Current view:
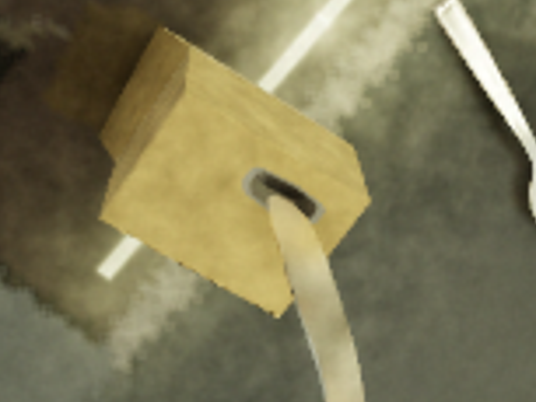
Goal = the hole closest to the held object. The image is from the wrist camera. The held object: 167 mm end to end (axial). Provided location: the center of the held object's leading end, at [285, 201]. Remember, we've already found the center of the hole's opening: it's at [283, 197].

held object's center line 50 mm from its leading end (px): [302, 294]
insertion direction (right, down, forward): [-0.05, -0.29, 0.95]
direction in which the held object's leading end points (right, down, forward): [-0.06, -0.19, 0.98]
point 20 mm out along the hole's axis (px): [287, 237]
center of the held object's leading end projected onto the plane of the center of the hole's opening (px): [285, 197]
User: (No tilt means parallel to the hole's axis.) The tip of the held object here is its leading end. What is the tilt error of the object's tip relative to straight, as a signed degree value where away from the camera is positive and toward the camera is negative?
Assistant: +5.7°
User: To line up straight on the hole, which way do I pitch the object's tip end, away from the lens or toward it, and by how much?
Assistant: Toward the lens, 5.7°
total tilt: 5.8 degrees
